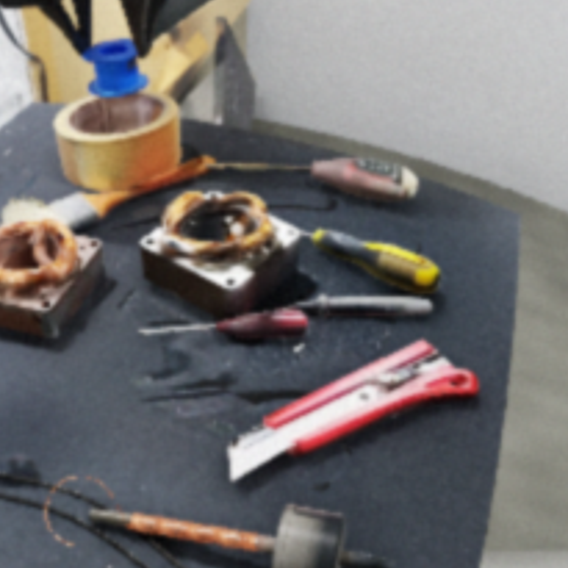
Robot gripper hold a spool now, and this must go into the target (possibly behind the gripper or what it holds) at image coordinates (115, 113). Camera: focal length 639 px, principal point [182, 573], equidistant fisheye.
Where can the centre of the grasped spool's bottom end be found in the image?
[118, 84]
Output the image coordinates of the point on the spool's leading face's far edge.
[116, 73]
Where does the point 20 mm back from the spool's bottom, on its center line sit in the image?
[115, 64]
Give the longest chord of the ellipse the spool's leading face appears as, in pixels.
62 px
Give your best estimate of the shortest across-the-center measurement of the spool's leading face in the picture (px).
23 px
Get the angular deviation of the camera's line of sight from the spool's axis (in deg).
65 degrees
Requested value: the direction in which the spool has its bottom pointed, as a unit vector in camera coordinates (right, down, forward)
[0.06, 0.36, 0.93]
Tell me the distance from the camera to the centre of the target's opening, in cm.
58.5 cm
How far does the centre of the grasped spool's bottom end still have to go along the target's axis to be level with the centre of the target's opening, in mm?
Unclear at this size: probably 0 to 52 mm. A closer look would settle it.
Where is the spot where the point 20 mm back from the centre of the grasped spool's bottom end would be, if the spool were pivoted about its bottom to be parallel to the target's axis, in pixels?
[115, 64]
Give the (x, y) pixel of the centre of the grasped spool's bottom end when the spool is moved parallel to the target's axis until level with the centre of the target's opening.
[121, 111]
